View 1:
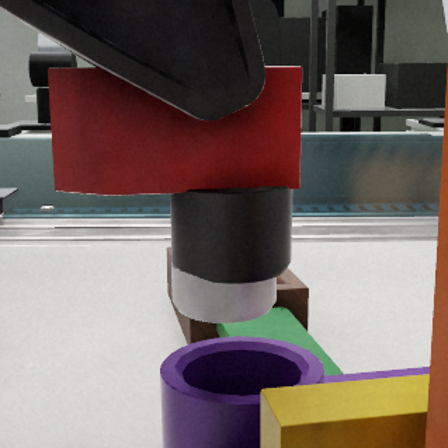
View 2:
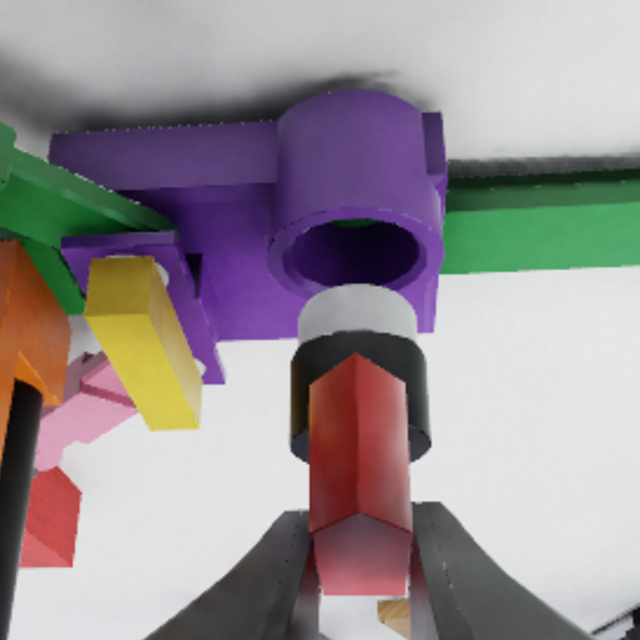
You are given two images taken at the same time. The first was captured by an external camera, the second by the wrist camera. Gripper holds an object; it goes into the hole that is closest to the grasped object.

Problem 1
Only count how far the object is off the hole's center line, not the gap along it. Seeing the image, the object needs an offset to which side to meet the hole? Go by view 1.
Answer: The right
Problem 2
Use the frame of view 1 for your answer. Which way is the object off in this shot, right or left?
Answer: It's off to the left.
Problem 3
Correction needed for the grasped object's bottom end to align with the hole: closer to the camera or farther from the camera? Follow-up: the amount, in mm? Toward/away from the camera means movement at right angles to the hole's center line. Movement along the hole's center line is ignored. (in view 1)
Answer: 0.5 mm farther
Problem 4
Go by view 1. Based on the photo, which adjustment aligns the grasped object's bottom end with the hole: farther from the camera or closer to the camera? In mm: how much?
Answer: 0.5 mm farther
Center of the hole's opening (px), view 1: [242, 365]
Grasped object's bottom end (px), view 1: [224, 307]
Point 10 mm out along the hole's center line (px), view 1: [242, 320]
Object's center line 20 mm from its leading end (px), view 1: [223, 211]
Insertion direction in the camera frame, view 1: [0.01, 0.98, 0.22]
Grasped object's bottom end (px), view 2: [356, 310]
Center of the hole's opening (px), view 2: [354, 261]
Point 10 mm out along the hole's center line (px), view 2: [356, 306]
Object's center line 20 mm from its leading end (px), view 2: [359, 412]
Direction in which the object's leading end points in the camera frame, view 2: [0.01, -0.88, 0.47]
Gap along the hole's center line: 13.0 mm
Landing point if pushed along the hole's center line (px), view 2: [355, 250]
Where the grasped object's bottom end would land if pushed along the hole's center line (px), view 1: [224, 367]
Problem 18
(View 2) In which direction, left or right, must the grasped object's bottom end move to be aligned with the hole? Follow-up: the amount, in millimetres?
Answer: 0.1 mm left
